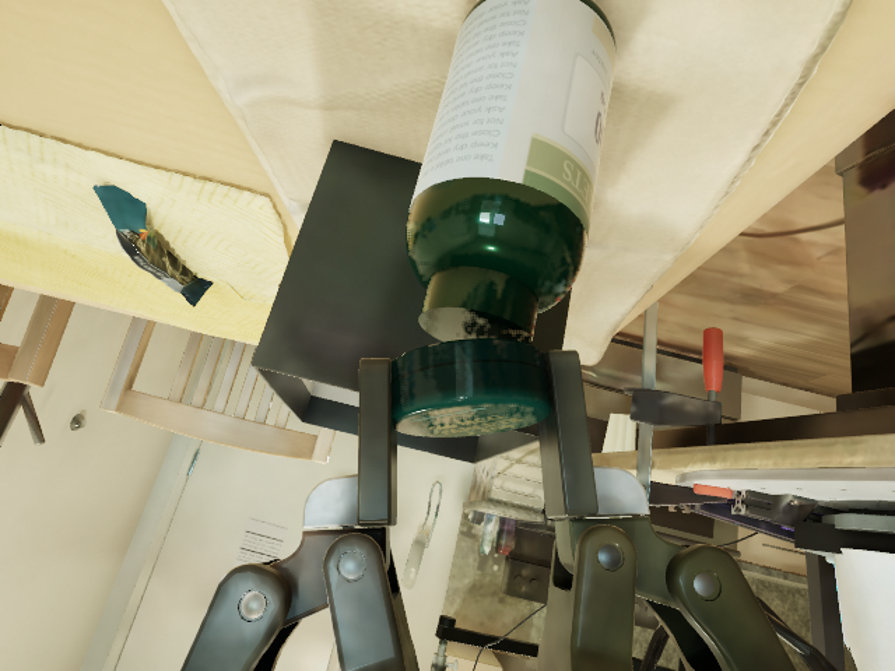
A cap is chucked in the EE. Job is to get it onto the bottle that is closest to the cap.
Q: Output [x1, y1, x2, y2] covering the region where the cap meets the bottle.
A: [350, 260, 590, 500]
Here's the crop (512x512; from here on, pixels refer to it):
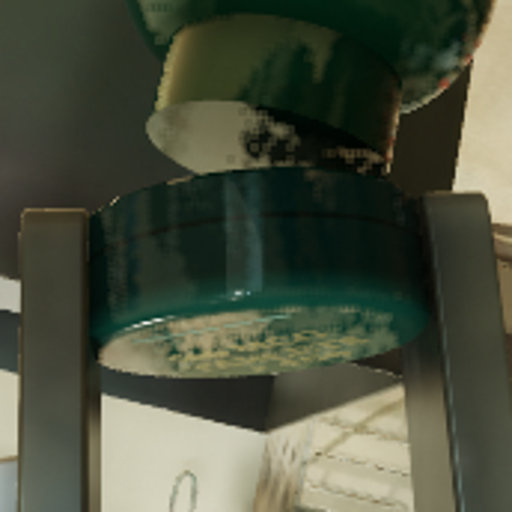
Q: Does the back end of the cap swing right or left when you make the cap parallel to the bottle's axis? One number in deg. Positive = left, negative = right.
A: 17
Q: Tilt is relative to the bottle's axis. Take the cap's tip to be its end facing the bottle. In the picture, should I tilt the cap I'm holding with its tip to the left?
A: No
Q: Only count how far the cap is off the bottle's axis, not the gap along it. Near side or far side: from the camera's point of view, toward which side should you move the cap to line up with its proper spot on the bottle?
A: Far side
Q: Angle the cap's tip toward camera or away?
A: toward
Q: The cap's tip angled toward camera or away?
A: away
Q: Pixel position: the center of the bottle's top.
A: (265, 154)
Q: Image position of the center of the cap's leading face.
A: (247, 226)
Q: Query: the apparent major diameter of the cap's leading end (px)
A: 340 px
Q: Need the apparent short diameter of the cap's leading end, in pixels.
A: 105 px
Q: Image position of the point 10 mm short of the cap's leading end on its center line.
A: (255, 310)
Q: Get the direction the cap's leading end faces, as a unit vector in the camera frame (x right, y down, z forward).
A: [-0.07, -0.93, 0.36]
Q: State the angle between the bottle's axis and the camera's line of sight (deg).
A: 70 degrees
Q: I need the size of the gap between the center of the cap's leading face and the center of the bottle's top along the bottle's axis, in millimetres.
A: 11 mm
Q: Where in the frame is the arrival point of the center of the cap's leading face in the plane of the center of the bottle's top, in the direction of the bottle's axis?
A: (266, 142)
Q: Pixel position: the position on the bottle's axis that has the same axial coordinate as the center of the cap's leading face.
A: (247, 236)
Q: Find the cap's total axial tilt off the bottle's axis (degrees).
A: 17 degrees
